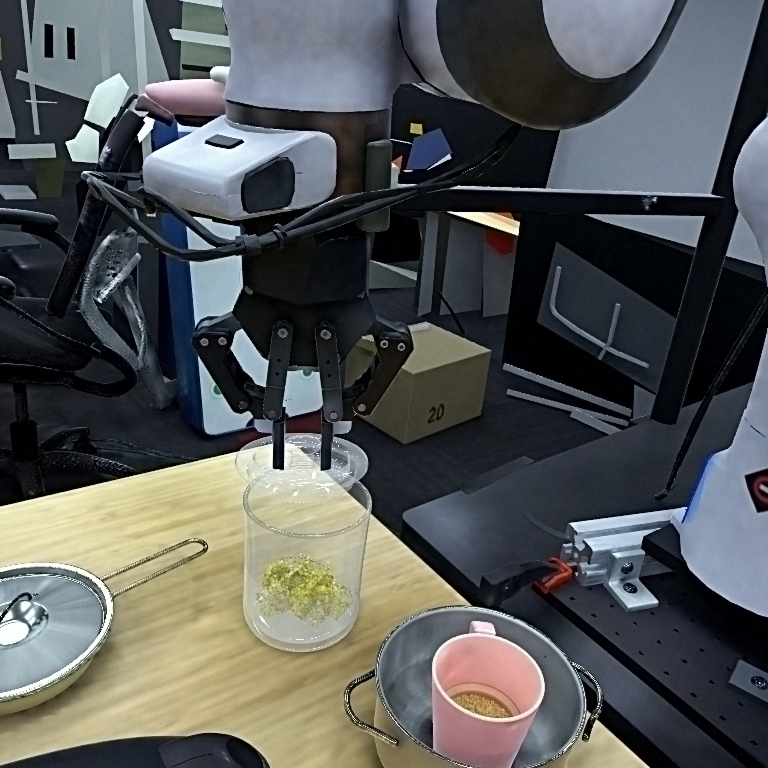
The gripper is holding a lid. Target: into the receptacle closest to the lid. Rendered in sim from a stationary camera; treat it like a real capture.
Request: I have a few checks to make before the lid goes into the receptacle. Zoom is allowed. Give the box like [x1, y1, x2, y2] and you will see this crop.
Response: [170, 370, 440, 640]
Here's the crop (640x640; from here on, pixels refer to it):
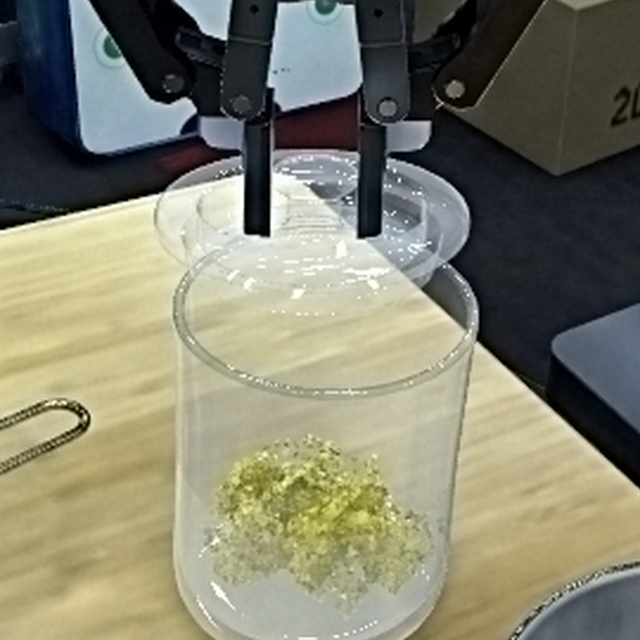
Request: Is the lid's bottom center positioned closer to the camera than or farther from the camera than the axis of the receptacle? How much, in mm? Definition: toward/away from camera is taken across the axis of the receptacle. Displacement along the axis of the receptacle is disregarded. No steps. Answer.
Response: farther, 8.9 mm
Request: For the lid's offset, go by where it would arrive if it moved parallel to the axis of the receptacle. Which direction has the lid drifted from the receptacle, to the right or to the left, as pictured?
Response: It has drifted to the left.
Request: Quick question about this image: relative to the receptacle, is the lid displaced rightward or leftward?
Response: It's displaced leftward.
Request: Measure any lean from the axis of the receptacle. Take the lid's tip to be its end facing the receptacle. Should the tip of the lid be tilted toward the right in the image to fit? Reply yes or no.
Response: no
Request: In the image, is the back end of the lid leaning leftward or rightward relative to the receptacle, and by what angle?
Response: Leftward, 2°
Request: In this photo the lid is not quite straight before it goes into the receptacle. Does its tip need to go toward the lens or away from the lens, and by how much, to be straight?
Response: Away from the lens, 8°
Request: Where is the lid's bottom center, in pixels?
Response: (312, 261)
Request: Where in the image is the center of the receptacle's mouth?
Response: (327, 302)
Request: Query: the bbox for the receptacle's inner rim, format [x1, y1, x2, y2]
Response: [182, 228, 468, 388]
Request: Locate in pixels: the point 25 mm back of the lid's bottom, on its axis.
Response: (314, 180)
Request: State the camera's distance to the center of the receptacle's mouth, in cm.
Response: 49.6 cm
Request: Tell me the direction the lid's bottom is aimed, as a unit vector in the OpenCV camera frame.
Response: [-0.06, 0.96, 0.28]
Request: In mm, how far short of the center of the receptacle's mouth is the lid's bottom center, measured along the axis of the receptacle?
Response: 7.7 mm
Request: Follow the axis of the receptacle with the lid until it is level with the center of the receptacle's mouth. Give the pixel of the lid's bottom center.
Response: (311, 284)
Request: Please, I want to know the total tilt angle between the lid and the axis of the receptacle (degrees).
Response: 8°
